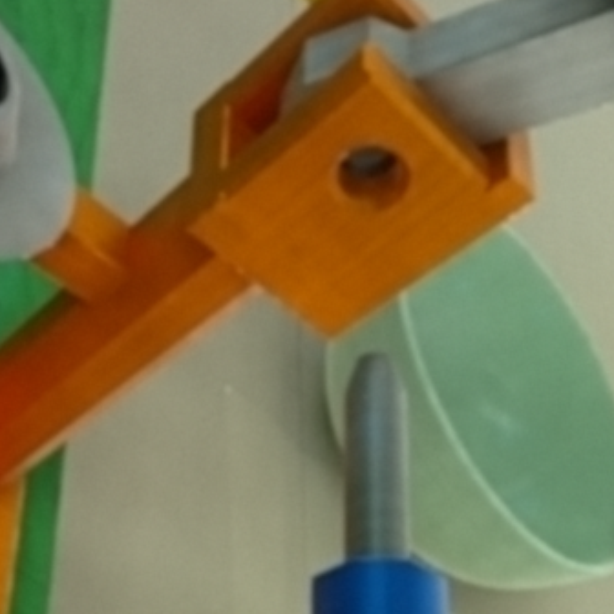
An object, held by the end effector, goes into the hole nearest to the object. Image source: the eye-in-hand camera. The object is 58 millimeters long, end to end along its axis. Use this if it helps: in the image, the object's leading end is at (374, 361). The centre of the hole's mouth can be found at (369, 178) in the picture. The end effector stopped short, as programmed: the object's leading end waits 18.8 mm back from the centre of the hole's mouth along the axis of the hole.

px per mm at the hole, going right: 10.0
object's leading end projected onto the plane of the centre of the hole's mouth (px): (371, 221)
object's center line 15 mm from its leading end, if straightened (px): (376, 487)
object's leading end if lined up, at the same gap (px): (371, 321)
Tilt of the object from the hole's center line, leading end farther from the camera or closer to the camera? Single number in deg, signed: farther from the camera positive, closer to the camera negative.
-6
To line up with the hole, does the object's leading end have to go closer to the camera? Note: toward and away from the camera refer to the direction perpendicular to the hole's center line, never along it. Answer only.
yes
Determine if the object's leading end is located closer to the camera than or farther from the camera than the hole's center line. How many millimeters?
5 mm farther
